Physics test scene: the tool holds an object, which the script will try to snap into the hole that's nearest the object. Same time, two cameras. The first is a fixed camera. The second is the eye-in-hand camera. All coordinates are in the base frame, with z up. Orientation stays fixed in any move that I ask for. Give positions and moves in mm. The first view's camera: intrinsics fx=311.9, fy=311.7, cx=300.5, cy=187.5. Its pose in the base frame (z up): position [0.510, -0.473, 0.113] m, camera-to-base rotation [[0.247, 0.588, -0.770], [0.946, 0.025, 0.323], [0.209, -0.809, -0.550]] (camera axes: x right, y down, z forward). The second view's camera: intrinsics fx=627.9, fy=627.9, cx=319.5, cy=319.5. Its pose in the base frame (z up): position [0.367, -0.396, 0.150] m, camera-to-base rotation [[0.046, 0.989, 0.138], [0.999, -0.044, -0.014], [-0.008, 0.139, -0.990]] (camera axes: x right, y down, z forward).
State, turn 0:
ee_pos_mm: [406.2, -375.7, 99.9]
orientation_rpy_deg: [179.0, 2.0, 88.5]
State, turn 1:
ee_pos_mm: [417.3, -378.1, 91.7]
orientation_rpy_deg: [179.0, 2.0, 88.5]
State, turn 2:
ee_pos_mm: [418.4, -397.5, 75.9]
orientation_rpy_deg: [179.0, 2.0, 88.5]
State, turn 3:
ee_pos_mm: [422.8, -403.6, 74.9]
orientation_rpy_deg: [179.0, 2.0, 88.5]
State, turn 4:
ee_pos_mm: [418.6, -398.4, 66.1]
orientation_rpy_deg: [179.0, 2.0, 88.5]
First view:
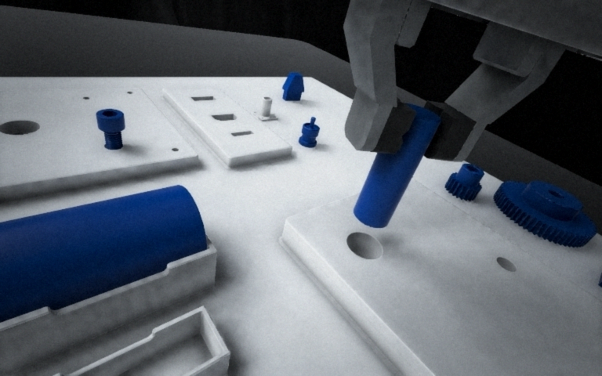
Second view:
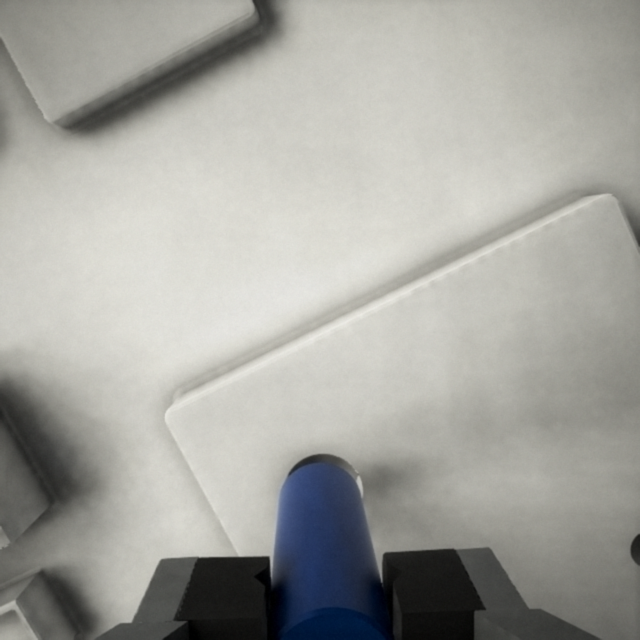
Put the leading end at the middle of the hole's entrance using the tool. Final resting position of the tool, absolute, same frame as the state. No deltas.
[422.5, -397.9, 52.4]
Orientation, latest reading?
[179.0, 2.0, 88.5]
